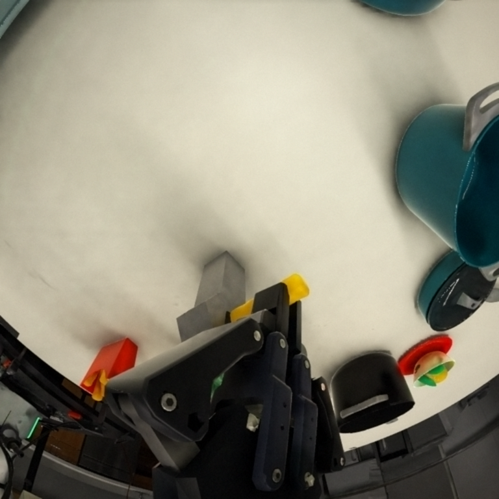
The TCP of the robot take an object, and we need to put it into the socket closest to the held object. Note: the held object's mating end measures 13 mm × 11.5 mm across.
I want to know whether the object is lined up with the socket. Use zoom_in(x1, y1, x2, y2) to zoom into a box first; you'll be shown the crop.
zoom_in(190, 270, 290, 370)
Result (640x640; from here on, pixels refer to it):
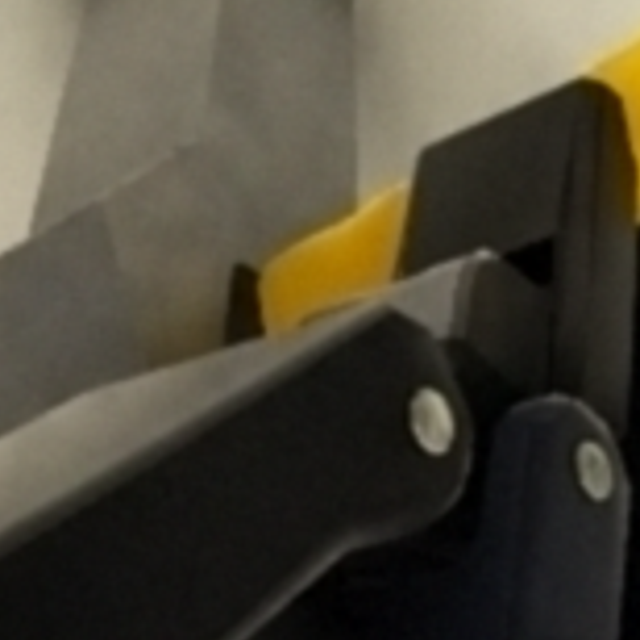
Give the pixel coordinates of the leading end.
(285, 336)
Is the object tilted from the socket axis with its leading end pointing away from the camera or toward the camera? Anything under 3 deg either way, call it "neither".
neither
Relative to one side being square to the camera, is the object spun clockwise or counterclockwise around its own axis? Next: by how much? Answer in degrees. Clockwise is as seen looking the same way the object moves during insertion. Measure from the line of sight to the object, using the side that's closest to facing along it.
Clockwise, 34 deg
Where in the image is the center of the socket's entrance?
(274, 348)
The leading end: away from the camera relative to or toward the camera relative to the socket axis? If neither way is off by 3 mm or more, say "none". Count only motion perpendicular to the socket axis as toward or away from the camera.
none
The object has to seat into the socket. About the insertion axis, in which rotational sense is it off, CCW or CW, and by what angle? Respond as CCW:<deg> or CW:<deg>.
CCW:17
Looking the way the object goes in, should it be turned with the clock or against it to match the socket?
With it
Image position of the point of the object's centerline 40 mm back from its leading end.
(622, 144)
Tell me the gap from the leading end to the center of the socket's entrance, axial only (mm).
1.6 mm
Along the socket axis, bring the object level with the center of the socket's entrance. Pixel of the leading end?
(273, 343)
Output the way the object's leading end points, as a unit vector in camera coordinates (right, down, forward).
[-0.79, 0.54, 0.29]
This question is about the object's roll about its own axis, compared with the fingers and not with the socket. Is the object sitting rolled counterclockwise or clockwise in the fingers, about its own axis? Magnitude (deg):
Counterclockwise, 18 deg
